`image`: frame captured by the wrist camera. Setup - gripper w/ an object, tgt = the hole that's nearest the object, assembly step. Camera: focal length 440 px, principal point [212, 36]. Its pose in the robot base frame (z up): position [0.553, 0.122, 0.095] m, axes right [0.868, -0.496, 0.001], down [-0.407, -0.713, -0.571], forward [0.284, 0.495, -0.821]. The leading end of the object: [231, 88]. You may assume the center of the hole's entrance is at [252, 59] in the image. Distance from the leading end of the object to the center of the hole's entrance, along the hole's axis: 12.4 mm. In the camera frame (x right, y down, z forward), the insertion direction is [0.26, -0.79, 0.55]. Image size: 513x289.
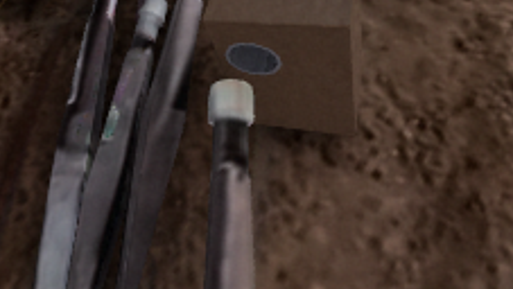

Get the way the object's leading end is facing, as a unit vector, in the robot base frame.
[0.53, 0.84, -0.10]
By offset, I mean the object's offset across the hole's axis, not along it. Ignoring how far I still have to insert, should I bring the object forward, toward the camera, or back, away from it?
I should bring it forward.
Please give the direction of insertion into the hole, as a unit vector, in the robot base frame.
[0.70, 0.71, 0.00]
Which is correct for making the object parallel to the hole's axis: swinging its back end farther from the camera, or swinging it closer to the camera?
farther
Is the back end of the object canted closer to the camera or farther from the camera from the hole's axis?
closer
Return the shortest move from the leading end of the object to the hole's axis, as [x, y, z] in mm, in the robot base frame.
[4.8, -4.8, 8.8]
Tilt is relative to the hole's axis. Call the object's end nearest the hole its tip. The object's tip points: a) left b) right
a
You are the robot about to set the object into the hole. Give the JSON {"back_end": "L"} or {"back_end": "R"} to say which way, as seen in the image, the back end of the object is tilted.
{"back_end": "R"}
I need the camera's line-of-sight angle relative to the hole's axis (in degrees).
58°
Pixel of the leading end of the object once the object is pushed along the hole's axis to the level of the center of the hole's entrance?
[237, 66]
